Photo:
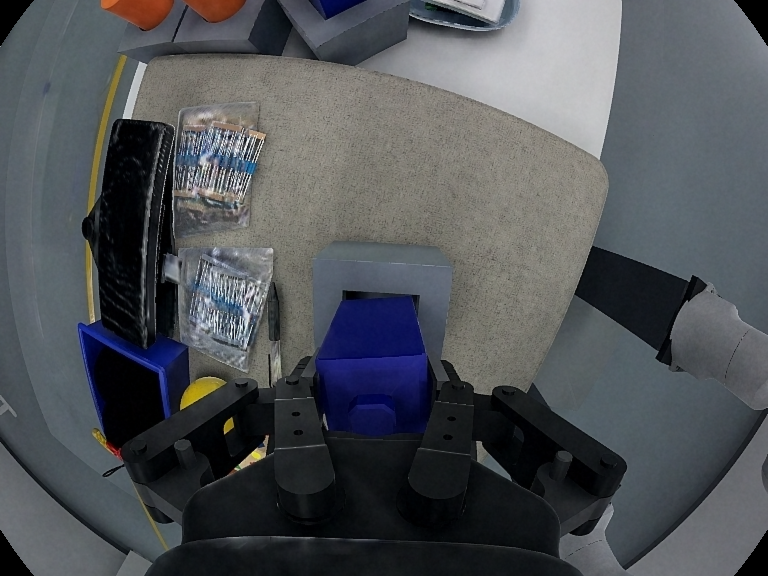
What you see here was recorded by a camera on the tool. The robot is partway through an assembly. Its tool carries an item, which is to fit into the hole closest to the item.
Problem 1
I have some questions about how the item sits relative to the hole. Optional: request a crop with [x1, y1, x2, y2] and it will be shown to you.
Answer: [260, 230, 500, 470]
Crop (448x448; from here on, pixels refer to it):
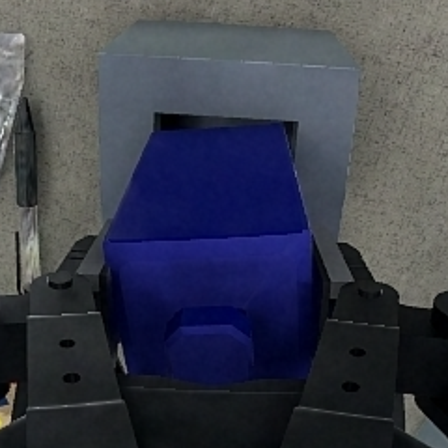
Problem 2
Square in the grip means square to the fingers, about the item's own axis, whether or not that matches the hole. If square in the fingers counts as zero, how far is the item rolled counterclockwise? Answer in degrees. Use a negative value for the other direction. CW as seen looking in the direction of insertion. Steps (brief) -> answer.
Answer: Across its leading end, its midline runs from [157, 191] to [286, 184]
Square in the fingers, that would run from [157, 185] to [286, 190]
So it's rolled about 6° counterclockwise
Answer: 6
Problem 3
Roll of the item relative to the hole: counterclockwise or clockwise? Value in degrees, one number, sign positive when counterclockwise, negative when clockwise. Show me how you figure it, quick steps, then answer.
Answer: Across its leading end, its midline runs from [157, 191] to [286, 184]
Matched to the hole, that would run from [157, 184] to [285, 191]
So it's rolled about 7° counterclockwise
Answer: 7
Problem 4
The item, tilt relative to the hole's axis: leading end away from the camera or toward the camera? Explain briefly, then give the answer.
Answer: Leading end at [221, 188]
50 mm back along its center line: [217, 262]
If it were straight, that would be at [214, 266]
The difference has a component of 5.1 px toward the camera
At about 3.15 px/mm, that's 5.1 / 3.15 = 1.6 mm
Its tail end leans asin(1.6 / 50) = 2° that way, so its leading end points away from the camera
Answer: Away
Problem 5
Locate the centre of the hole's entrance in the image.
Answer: [222, 182]
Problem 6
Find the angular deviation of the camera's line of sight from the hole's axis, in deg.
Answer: 25°
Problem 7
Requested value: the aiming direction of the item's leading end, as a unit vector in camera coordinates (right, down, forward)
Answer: [0.01, -0.26, 0.96]
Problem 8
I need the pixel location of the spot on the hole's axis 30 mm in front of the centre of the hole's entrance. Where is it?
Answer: [218, 223]
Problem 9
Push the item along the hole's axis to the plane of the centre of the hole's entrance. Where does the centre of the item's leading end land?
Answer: [222, 181]
